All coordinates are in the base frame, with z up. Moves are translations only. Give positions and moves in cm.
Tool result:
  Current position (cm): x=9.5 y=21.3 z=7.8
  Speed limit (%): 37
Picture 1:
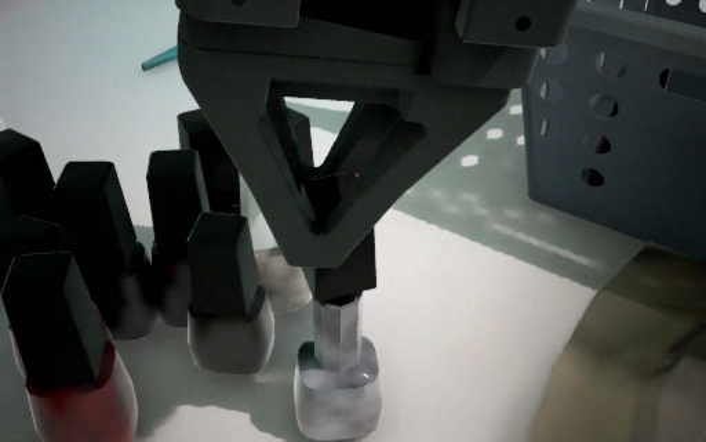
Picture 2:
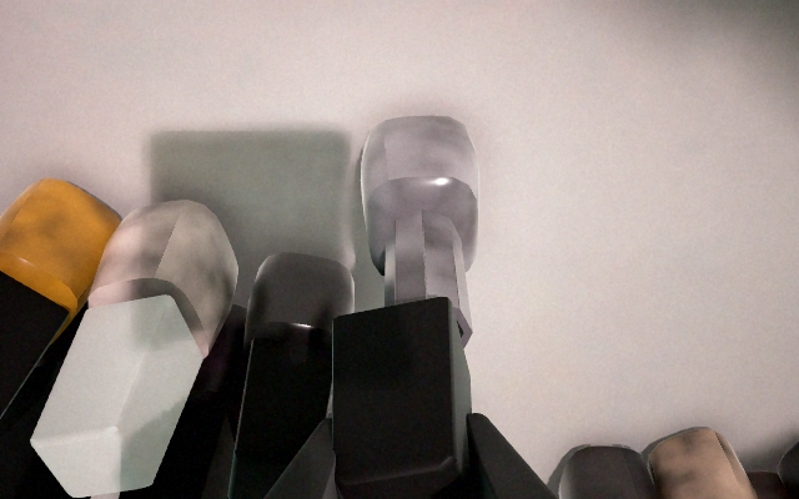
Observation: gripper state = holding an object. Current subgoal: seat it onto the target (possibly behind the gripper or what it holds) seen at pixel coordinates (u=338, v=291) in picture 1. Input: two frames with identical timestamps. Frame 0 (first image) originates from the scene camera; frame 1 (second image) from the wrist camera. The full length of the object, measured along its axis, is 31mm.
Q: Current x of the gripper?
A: 9.5

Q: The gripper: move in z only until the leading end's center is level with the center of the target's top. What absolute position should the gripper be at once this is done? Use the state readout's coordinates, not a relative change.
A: x=9.5 y=21.3 z=7.4

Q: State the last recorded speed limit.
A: 37%
